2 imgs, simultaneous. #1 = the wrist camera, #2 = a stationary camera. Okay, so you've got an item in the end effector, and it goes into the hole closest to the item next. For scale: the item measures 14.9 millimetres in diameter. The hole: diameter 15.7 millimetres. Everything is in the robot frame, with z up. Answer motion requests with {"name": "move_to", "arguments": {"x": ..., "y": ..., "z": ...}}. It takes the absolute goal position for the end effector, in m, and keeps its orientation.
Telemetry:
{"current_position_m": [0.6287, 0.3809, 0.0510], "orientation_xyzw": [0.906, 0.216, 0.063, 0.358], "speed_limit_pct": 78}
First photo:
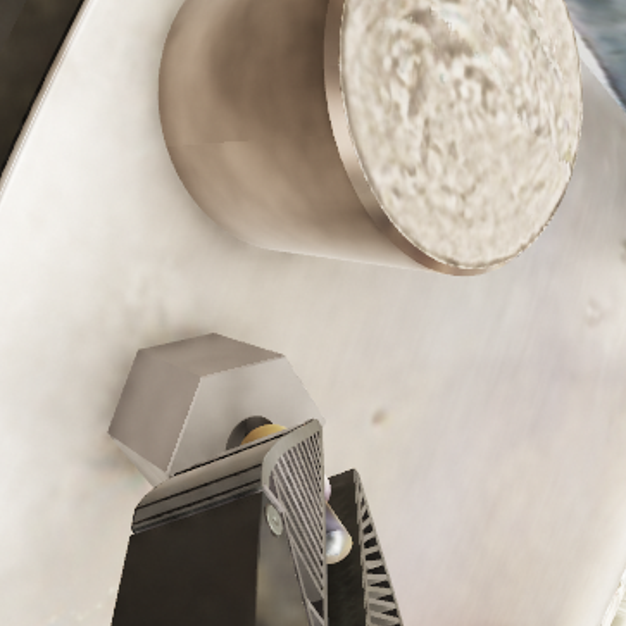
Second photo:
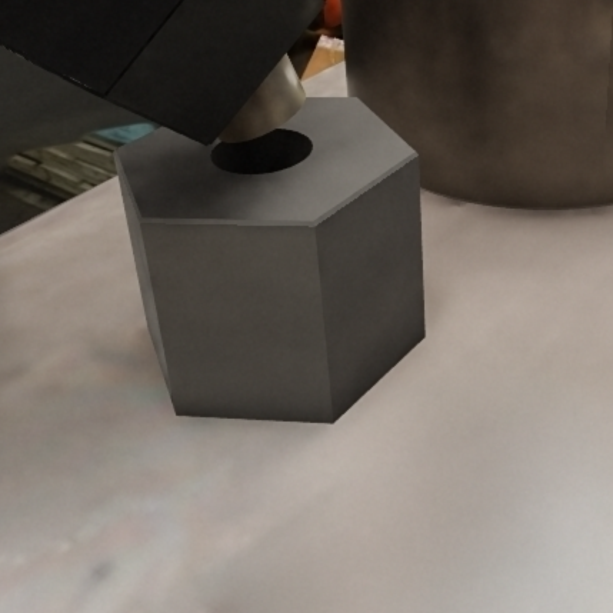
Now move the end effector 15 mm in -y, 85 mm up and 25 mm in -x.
{"name": "move_to", "arguments": {"x": 0.6037, "y": 0.3659, "z": 0.1360}}
